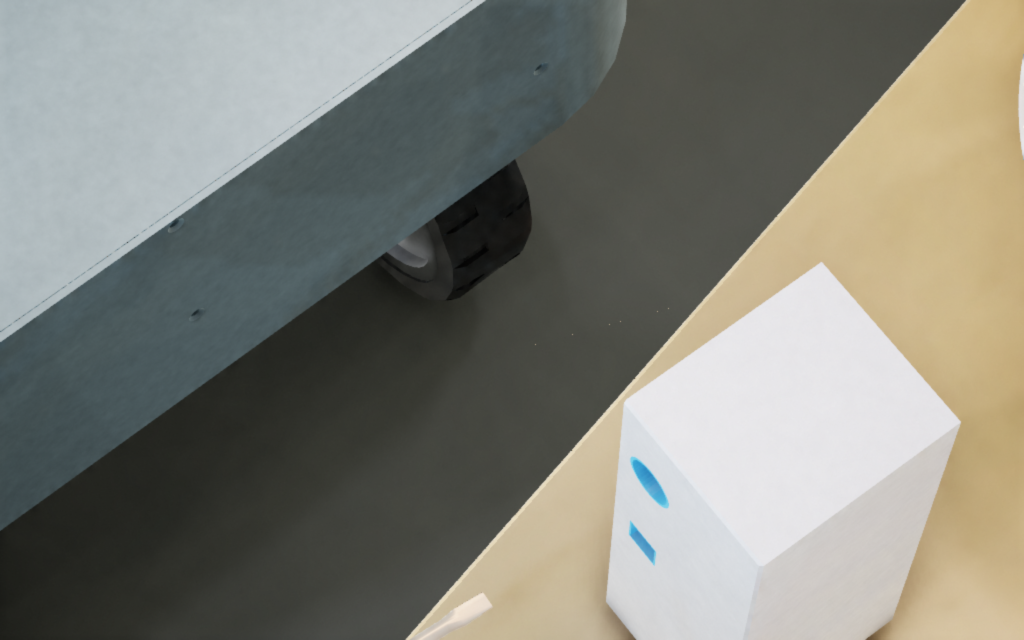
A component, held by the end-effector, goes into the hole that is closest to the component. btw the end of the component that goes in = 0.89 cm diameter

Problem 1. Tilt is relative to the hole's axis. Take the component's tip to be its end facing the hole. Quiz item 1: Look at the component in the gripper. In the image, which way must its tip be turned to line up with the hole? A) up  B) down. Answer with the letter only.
A
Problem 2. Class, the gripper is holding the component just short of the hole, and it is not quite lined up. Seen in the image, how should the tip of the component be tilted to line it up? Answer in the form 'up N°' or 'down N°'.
up 3.0°
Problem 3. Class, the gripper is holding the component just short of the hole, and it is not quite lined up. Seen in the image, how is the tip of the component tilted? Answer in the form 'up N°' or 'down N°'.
down 3.0°
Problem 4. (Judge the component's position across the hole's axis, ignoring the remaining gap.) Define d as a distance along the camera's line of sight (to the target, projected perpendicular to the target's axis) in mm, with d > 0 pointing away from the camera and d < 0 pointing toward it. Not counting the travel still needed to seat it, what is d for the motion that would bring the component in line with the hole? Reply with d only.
-8.5
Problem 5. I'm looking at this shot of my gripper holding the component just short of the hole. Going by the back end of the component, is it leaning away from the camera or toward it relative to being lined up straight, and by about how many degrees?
Toward the camera, 6.6°
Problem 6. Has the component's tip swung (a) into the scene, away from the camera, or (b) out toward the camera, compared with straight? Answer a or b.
a
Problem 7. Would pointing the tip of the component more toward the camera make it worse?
No
